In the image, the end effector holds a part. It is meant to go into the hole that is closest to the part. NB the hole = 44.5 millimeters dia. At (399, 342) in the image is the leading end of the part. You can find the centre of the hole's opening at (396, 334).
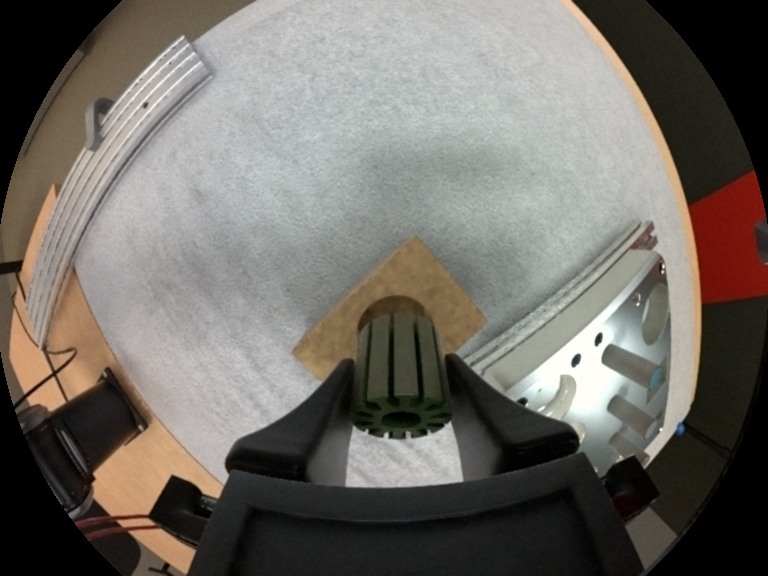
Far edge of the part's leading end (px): (411, 366)
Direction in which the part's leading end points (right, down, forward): [0.02, -0.57, 0.82]
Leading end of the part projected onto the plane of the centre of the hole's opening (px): (395, 331)

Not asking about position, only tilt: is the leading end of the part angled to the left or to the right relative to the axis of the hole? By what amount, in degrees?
Right, 13°

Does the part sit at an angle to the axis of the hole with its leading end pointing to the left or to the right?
Right

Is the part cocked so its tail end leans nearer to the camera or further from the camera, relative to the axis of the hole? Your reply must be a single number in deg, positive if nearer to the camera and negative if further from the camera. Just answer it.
-24

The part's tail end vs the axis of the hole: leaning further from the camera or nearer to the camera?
Further

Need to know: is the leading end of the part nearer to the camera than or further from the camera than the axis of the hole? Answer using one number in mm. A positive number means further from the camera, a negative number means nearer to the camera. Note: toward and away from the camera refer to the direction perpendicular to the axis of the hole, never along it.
-1.9

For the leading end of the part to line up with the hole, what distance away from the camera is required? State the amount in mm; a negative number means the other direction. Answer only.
+1.9
